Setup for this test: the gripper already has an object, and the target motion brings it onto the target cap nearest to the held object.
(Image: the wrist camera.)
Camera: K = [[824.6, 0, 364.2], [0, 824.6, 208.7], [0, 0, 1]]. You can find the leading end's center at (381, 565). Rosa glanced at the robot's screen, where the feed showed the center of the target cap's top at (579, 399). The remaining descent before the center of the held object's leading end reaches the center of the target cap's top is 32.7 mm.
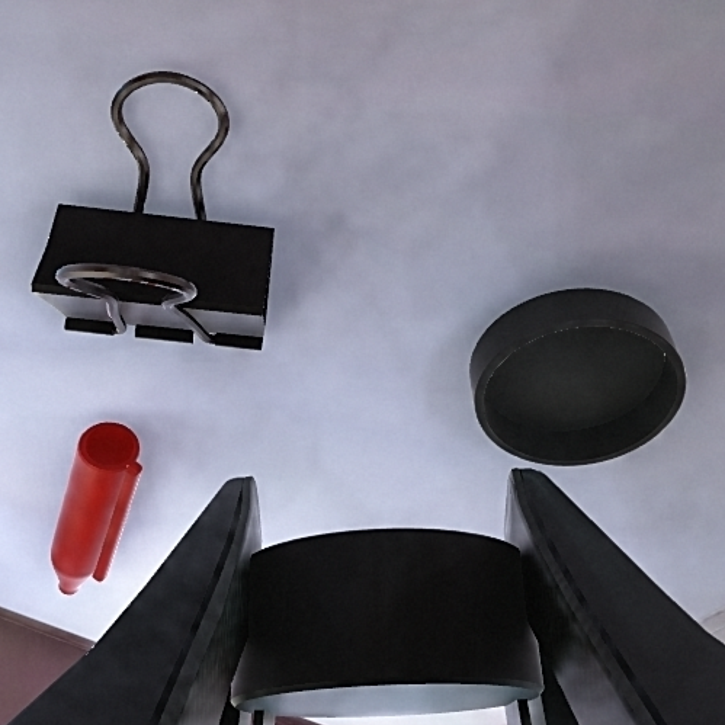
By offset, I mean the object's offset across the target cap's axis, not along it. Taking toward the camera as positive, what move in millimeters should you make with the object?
-14.4 mm

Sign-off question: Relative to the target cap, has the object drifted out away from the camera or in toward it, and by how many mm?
In toward the camera, 14.4 mm

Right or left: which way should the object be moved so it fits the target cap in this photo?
right

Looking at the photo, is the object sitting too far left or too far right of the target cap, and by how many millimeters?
Too far left, 27.8 mm

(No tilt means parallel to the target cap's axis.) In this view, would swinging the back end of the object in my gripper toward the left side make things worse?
Yes

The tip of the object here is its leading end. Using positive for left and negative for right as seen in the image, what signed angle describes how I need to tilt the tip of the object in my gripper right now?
2°

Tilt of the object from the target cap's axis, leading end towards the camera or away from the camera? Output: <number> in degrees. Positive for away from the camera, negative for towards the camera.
-20

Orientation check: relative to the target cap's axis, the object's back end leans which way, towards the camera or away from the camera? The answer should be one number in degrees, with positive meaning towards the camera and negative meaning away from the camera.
-20

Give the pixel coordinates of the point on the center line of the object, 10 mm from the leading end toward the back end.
(386, 669)

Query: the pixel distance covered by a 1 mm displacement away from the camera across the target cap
4.6

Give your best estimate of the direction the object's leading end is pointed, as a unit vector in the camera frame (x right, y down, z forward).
[-0.03, -0.81, 0.59]

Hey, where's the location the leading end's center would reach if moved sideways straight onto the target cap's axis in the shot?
(639, 611)

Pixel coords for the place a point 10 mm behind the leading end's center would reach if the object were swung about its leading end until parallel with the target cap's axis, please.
(383, 657)

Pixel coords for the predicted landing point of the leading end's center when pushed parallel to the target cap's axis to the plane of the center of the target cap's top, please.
(378, 355)
